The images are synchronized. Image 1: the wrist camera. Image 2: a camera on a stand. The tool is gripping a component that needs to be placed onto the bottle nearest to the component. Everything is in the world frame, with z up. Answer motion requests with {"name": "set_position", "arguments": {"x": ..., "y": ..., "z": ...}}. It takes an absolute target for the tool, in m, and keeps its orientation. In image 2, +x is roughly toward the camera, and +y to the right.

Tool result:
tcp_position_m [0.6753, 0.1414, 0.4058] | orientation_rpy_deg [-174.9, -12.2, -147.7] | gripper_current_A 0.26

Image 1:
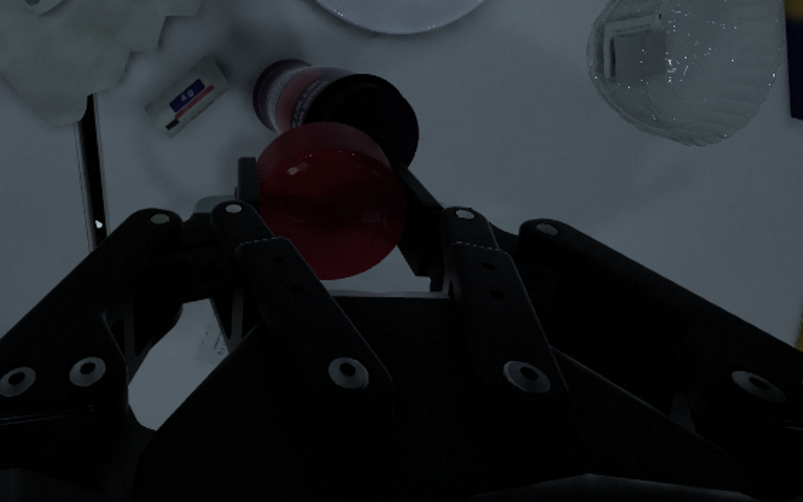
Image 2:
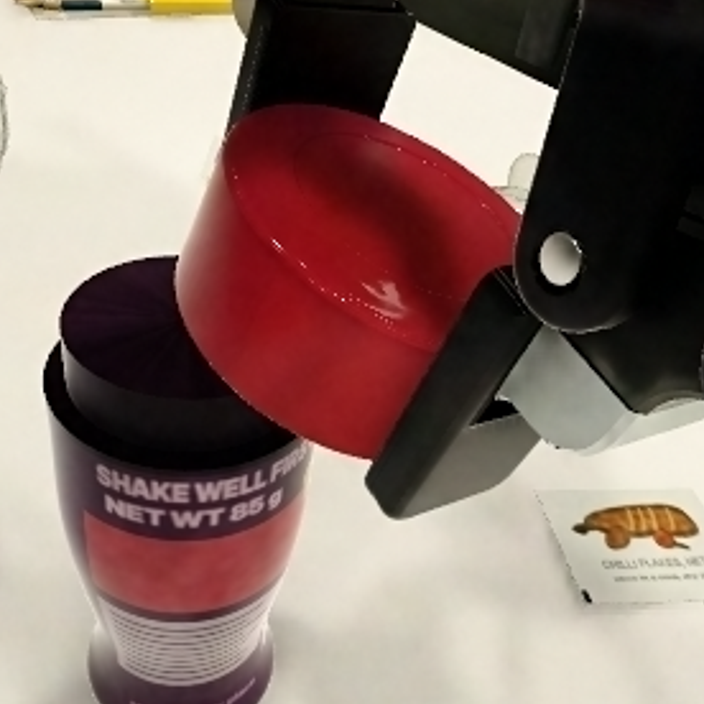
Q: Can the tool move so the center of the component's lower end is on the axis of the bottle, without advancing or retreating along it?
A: {"name": "set_position", "arguments": {"x": 0.6598, "y": 0.1168, "z": 0.4058}}
